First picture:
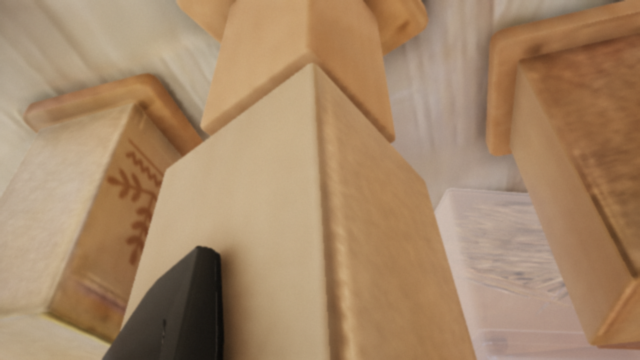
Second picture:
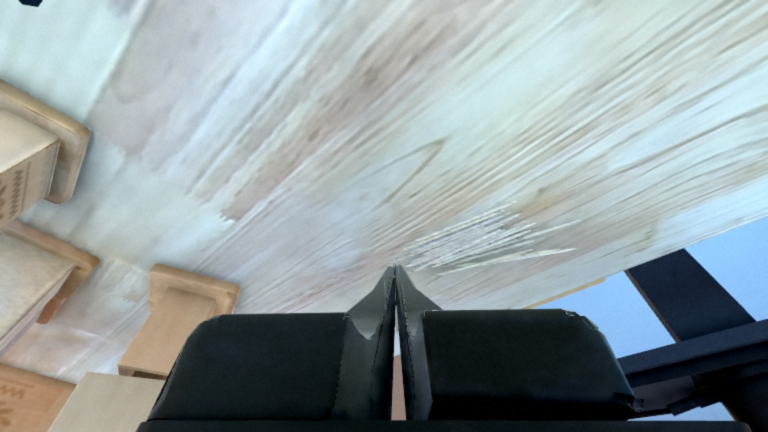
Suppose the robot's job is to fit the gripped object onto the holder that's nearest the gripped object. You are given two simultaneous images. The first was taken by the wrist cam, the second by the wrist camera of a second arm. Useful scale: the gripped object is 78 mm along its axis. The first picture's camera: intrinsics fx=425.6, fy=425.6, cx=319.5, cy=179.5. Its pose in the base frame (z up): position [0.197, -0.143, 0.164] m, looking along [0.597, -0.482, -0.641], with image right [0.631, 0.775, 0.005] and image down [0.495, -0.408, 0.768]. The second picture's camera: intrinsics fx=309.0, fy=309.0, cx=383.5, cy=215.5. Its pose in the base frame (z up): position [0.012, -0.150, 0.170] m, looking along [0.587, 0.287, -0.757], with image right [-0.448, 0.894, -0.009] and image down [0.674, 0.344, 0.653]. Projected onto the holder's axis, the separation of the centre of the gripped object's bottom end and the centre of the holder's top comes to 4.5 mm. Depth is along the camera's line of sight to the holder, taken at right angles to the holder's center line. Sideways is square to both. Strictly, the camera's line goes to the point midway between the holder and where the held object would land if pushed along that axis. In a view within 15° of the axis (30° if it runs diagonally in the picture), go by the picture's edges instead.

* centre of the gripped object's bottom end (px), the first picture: (300, 176)
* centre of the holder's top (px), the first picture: (299, 135)
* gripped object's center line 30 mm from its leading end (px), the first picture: (302, 297)
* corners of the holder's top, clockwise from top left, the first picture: (196, 128), (308, 45), (399, 141), (293, 196)
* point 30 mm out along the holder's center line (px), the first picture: (295, 256)
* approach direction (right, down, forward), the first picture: [0.00, -0.77, 0.64]
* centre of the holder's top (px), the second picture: (148, 379)
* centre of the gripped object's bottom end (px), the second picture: (133, 390)
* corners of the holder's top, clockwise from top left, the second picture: (116, 363), (179, 375), (176, 393), (119, 384)
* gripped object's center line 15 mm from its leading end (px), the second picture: (118, 420)
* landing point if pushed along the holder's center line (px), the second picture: (138, 382)
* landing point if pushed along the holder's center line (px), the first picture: (300, 161)

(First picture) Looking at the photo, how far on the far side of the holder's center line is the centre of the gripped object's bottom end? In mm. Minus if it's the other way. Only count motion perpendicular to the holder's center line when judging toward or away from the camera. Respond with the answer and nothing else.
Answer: 8.7

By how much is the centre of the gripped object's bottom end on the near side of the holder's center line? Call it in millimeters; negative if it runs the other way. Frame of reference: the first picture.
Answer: -8.7

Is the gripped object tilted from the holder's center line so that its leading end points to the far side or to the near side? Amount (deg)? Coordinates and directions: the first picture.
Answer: far side, 3.1°

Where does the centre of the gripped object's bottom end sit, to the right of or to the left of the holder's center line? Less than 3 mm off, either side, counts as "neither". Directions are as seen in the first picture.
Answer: neither

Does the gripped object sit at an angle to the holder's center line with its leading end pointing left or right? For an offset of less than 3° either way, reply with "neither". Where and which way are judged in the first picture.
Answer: neither
